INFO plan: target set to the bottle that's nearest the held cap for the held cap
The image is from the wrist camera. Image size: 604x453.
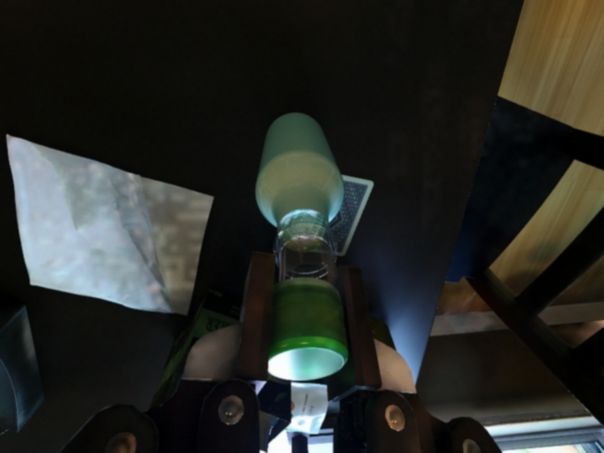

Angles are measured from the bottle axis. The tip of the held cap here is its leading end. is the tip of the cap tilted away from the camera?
no
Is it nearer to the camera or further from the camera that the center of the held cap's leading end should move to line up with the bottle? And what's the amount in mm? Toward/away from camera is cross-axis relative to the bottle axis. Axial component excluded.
nearer, 2 mm
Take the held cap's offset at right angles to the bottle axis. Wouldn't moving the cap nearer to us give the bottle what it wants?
Yes
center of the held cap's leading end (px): (301, 300)
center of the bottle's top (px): (308, 283)
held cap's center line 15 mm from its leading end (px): (303, 345)
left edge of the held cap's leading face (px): (262, 303)
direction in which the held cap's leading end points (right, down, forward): [-0.05, -0.66, 0.74]
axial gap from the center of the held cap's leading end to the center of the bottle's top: 6 mm
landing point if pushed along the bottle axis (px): (300, 288)
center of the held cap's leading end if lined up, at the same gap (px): (309, 295)
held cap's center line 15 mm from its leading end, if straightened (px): (303, 341)
